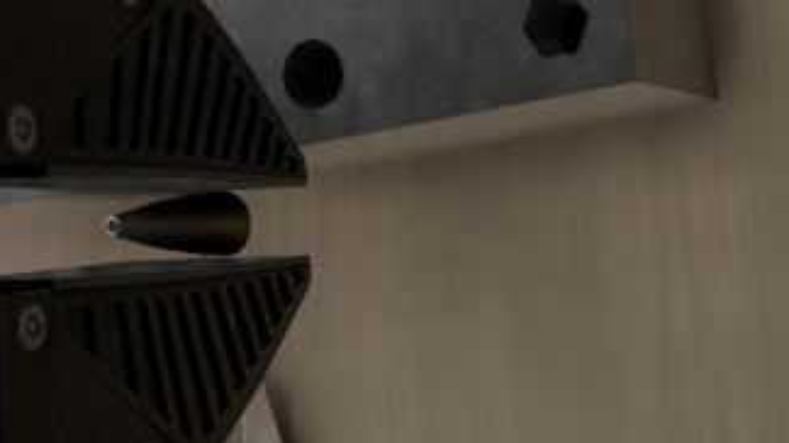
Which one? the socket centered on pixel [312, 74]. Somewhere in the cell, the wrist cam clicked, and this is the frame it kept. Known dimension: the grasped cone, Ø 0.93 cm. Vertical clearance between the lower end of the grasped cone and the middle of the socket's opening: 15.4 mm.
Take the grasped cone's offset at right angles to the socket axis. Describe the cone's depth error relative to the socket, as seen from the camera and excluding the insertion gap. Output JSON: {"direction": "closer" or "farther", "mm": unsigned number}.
{"direction": "farther", "mm": 2}
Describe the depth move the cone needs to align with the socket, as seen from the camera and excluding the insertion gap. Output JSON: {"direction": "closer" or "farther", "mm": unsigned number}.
{"direction": "closer", "mm": 2}
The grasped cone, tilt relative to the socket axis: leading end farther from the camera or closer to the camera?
Closer
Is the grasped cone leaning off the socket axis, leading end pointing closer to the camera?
Yes
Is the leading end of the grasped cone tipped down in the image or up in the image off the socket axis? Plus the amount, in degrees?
1° up
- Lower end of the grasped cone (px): x=226, y=223
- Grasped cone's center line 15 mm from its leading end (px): x=143, y=225
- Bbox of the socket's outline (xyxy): [283, 39, 342, 109]
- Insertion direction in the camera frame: [0.32, -0.01, 0.95]
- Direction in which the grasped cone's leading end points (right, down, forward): [0.40, -0.03, 0.92]
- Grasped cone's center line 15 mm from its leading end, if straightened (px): x=150, y=223
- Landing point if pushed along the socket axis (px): x=294, y=223
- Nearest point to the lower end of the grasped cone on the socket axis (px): x=245, y=63
